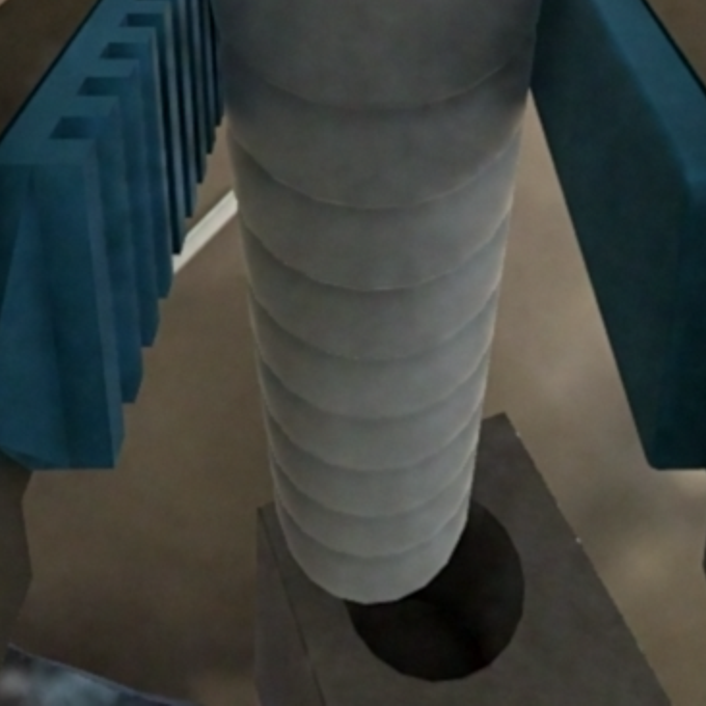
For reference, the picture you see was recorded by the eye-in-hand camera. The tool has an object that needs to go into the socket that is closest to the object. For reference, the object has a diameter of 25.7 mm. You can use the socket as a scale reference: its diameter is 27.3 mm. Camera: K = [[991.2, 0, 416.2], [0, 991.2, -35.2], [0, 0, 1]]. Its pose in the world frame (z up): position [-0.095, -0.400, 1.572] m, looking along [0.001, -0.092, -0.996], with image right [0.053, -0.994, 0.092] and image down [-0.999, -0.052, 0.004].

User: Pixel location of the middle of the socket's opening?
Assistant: x=433, y=576
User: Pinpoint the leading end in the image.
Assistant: x=373, y=500
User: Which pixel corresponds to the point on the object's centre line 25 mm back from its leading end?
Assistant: x=373, y=410
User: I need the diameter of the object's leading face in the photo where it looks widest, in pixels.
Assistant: 195 px
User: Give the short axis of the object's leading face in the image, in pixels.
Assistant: 183 px
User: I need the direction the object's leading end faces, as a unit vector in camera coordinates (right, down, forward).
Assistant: [-0.03, 0.78, 0.63]
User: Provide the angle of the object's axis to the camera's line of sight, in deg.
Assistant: 22.6 degrees
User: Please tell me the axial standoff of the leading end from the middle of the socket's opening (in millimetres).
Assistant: 21.2 mm
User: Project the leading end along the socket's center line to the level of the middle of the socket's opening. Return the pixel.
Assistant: x=363, y=580
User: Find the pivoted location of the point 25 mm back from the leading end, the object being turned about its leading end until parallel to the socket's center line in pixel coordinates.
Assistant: x=387, y=387
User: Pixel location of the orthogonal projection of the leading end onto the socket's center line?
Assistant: x=449, y=497
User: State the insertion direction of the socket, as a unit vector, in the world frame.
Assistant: [-0.85, 0.00, -0.53]
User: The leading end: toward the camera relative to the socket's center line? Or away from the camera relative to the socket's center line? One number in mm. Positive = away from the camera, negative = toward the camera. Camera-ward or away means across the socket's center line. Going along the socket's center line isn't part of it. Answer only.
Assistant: -2.5
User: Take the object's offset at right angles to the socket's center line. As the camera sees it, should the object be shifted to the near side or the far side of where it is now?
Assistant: the far side
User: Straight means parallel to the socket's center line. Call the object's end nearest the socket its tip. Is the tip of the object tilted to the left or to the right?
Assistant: The tip is tilted to the right.
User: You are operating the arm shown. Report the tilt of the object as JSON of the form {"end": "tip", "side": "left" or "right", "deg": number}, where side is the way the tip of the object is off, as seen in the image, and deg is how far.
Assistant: {"end": "tip", "side": "right", "deg": 2.6}
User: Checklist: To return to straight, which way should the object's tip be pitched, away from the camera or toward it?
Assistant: The tip should be pitched 7.3° toward the camera.
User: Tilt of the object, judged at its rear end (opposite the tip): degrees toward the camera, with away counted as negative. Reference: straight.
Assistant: 7.3°
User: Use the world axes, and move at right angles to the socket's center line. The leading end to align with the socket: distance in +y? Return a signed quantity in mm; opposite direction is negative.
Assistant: -10.5
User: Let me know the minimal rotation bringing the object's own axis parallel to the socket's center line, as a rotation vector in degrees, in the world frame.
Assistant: [2, 7, -3]
